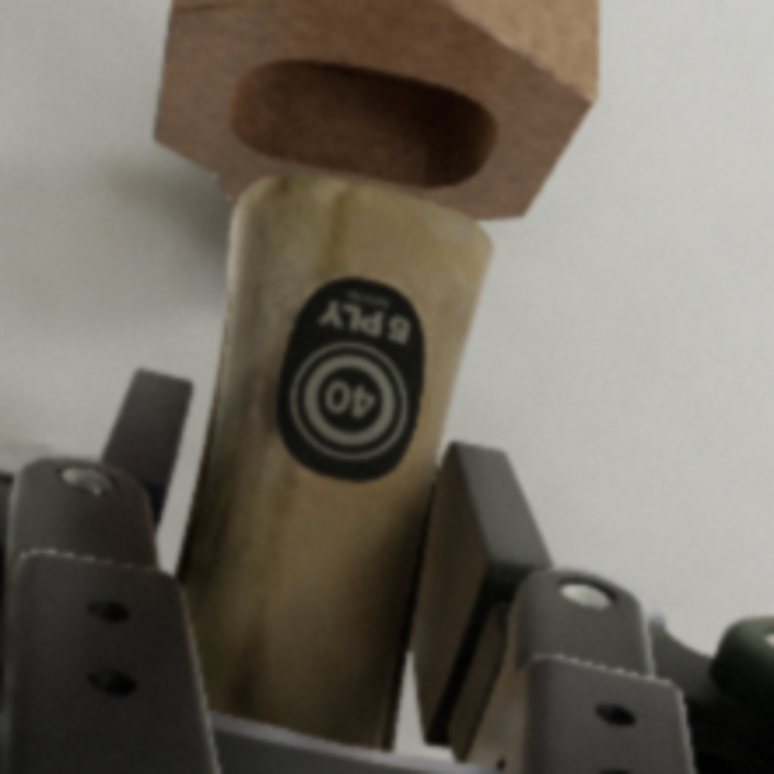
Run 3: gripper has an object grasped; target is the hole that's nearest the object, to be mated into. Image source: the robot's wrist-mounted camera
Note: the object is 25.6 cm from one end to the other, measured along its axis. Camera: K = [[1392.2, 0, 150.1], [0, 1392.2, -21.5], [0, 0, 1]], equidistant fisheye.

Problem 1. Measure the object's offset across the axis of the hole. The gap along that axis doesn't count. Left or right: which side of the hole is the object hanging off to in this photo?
right
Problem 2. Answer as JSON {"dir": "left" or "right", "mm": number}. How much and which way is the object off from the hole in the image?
{"dir": "right", "mm": 2.3}
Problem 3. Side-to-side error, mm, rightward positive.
2.3 mm
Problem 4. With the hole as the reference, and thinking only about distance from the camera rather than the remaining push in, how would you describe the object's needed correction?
Closer to the camera
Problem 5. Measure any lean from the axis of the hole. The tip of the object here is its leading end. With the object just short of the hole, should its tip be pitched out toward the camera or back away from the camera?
Out toward the camera
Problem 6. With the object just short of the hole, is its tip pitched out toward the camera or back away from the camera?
Back away from the camera
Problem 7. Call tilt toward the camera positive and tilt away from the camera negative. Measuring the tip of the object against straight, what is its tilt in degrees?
-8°
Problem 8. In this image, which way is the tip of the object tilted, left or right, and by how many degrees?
Right, 2 degrees
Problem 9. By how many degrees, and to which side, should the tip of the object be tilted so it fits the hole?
2° to the left
